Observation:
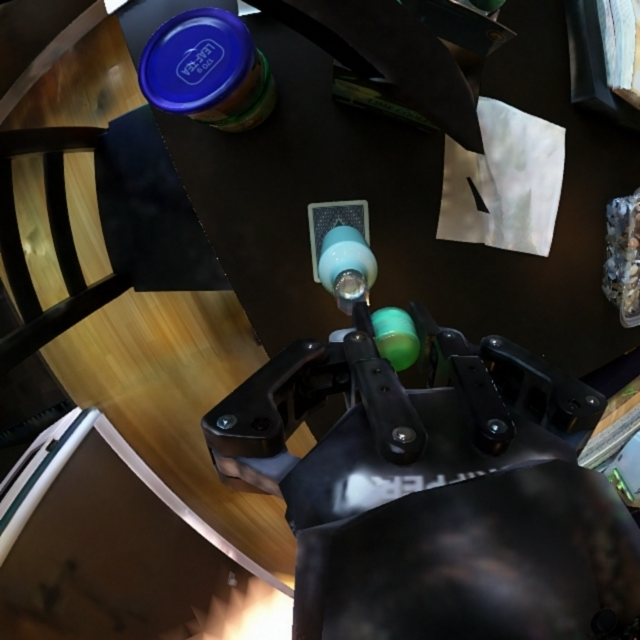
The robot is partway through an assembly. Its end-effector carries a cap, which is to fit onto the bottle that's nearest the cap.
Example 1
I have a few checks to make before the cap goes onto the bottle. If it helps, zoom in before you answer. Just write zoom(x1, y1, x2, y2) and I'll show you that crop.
zoom(280, 230, 440, 390)
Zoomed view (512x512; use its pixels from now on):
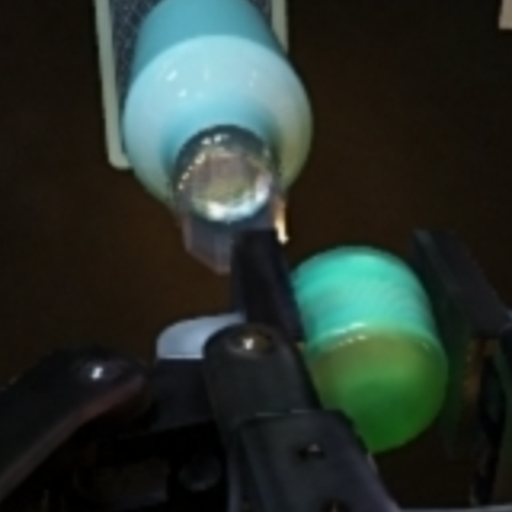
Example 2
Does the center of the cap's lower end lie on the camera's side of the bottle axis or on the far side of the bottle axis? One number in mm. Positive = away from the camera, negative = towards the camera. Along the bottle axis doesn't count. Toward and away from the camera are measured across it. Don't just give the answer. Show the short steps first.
Leading end at (348, 315), bottle at (233, 225)
Gap along the axis ≈ 37.7 mm
Pushed straight on, it lands at (317, 229)
Its miss has a component of 25.1 px away from the camera
Scale that way ≈ 4.86 px/mm
Offset = 25.1 / 4.86 = 5.2 mm
So: 5.2
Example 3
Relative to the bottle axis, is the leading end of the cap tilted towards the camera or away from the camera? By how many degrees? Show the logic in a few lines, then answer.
If it were straight, the cap would be seen about 28° from end-on
It's seen about 35° from end-on
Its rear end leans 35 - 28 = 7° away from the camera, so its leading end points towards the camera
So: towards, 7 degrees
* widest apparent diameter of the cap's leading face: 160 px
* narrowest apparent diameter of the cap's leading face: 131 px
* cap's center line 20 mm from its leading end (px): (369, 393)
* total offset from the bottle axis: 16.3 mm
